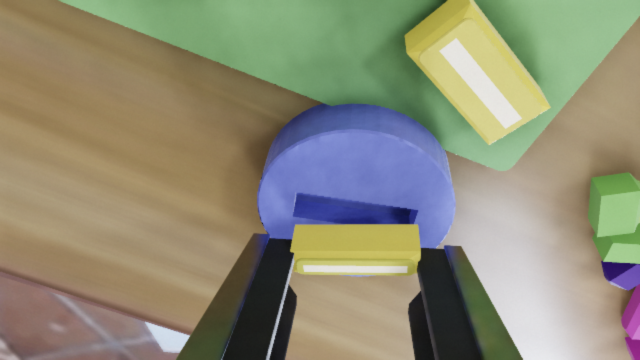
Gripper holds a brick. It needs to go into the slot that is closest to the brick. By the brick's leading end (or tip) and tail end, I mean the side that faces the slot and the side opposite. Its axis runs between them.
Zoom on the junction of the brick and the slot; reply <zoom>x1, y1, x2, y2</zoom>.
<zoom>200, 40, 460, 300</zoom>
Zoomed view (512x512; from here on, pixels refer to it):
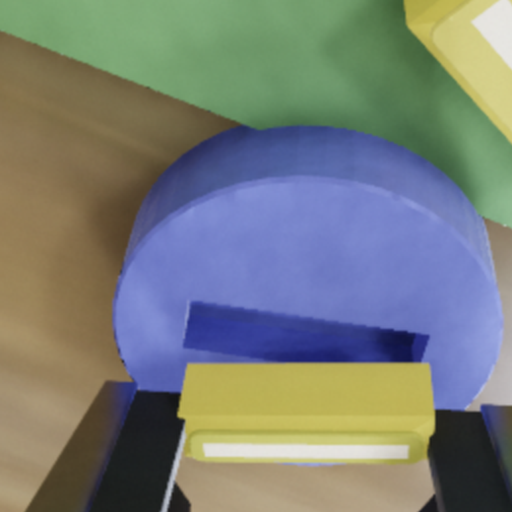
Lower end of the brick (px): [307, 384]
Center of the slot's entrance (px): [303, 341]
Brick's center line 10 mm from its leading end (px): [305, 440]
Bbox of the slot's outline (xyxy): [182, 299, 430, 381]
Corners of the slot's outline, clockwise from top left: [187, 299], [430, 335], [414, 381], [182, 347]
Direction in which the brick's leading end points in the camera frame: [0.09, -0.62, 0.78]
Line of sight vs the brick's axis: 45°
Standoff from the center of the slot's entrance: 6.1 mm
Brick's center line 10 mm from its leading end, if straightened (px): [305, 441]
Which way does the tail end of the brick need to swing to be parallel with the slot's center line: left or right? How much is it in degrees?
0°
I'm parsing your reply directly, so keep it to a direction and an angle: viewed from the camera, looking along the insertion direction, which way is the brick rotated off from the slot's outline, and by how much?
counterclockwise 12°
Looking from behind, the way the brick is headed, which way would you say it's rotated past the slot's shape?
Counterclockwise.
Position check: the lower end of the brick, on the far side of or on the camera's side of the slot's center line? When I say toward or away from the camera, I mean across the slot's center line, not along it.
Far side
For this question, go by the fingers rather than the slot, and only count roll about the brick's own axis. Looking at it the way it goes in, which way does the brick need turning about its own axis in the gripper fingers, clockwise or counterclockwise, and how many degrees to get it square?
5° clockwise
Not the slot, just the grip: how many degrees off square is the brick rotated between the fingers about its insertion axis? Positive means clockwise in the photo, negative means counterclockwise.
-5°
